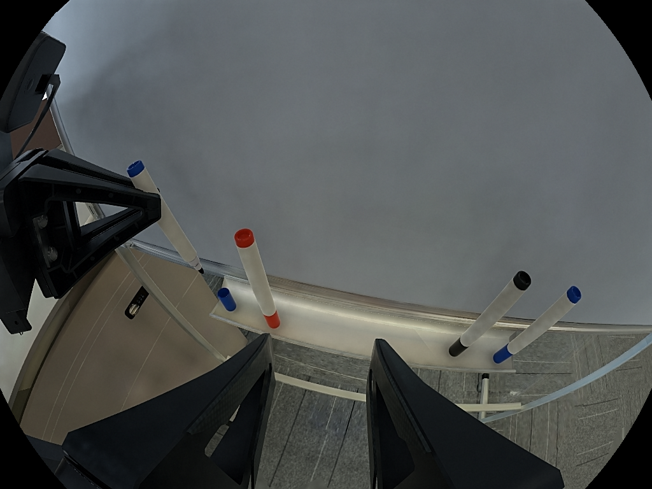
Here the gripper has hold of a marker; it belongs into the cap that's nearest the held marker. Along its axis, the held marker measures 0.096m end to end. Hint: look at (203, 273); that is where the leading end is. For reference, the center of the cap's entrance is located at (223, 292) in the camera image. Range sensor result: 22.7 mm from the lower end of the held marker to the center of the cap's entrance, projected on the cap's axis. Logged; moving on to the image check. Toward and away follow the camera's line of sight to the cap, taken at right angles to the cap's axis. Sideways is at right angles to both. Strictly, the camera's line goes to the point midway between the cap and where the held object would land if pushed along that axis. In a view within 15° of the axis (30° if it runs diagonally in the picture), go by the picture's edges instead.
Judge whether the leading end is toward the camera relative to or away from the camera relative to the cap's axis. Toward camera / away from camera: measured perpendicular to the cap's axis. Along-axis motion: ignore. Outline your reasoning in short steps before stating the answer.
Leading end at (203, 273), cap at (223, 292)
Gap along the axis ≈ 22.7 mm
Pushed straight in, it lands at (213, 290)
Its miss has a component of 7.6 px away from the camera
Scale that way ≈ 0.94 px/mm
Offset = 7.6 / 0.94 = 8.1 mm
Answer: Away

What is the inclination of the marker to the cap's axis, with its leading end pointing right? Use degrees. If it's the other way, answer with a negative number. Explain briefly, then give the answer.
Leading end at (203, 273)
50 mm back along its center line: (169, 225)
If it were straight, that would be at (175, 224)
The difference has a component of 6.6 px left
At about 1.54 px/mm, that's 6.6 / 1.54 = 4.3 mm
Its back end leans asin(4.3 / 50) = 5° that way, so its leading end points right
Answer: 5

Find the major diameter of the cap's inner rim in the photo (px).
11

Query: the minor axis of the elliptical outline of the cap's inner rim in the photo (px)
9

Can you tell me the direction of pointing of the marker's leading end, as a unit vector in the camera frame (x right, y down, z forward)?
[0.11, 0.67, 0.74]

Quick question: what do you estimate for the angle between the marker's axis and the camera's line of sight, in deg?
48

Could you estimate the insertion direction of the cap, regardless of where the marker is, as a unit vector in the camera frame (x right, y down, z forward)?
[0.01, 0.69, 0.73]

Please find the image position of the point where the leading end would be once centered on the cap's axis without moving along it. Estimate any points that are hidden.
(213, 276)
